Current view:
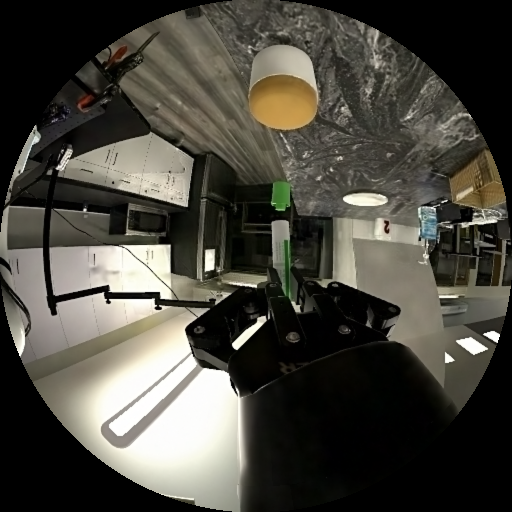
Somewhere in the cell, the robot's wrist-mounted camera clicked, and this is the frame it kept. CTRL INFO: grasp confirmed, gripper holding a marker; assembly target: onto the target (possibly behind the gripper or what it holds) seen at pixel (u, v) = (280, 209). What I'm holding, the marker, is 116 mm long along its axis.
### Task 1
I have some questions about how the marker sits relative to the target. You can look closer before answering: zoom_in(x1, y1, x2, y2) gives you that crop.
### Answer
zoom_in(230, 190, 330, 290)
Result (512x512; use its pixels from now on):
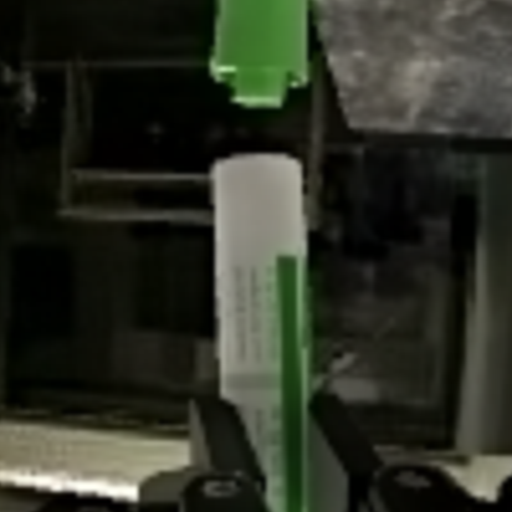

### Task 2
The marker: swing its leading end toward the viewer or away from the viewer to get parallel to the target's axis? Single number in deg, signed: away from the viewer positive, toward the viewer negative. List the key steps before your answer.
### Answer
If it were straight, the marker would be seen about 83° from end-on
It's seen about 76° from end-on
Its tail end leans 83 - 76 = 7° toward the viewer, so its leading end points away from the viewer
Answer: -7

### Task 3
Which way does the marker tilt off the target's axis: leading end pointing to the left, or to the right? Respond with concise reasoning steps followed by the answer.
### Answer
Leading end at [256, 164]
50 mm back along its center line: [267, 426]
If it were straight, that would be at [240, 422]
The difference has a component of 27.1 px to the right
At about 5.24 px/mm, that's 27.1 / 5.24 = 5.2 mm
Its tail end leans asin(5.2 / 50) = 6° that way, so its leading end points to the left
Answer: left
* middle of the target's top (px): [258, 102]
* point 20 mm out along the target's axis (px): [253, 205]
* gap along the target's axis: 11.8 mm
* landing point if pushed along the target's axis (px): [259, 104]
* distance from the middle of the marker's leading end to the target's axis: 2.0 mm
